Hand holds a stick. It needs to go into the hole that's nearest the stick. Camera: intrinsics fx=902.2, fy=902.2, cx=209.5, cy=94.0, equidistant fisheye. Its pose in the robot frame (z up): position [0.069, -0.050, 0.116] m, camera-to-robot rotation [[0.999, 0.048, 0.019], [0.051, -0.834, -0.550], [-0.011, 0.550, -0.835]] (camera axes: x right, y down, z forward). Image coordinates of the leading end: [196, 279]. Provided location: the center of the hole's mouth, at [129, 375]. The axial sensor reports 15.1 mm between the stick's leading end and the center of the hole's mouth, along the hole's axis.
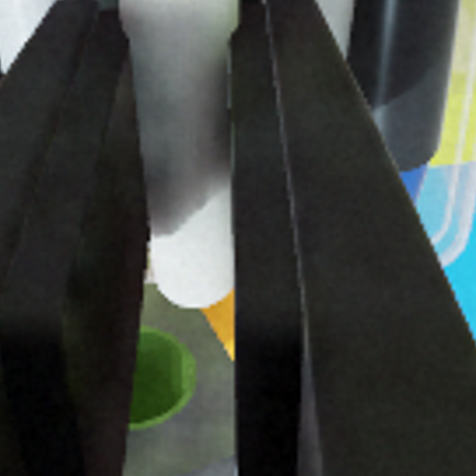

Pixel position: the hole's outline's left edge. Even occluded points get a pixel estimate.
[68, 379]
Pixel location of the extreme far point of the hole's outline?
[127, 330]
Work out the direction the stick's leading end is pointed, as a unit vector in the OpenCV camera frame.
[0.03, 0.78, 0.63]
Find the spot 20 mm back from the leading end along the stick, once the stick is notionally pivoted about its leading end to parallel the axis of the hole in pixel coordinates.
[190, 116]
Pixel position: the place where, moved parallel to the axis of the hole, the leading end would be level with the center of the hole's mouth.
[200, 373]
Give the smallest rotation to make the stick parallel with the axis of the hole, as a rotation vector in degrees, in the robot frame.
[-5, 0, -1]
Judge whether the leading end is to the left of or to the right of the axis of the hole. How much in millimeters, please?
8.0 mm right
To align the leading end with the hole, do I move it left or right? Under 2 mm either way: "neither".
left
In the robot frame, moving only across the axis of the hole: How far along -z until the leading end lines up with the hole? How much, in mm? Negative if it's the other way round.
-0.4
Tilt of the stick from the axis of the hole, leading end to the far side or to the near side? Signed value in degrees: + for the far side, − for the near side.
5.4
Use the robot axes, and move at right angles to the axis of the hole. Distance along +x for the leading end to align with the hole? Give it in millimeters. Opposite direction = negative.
-8.0
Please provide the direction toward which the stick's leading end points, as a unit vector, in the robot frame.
[0.08, -0.99, -0.10]
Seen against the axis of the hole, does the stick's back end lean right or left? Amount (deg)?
1.2° left
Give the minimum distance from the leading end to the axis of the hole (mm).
8.0
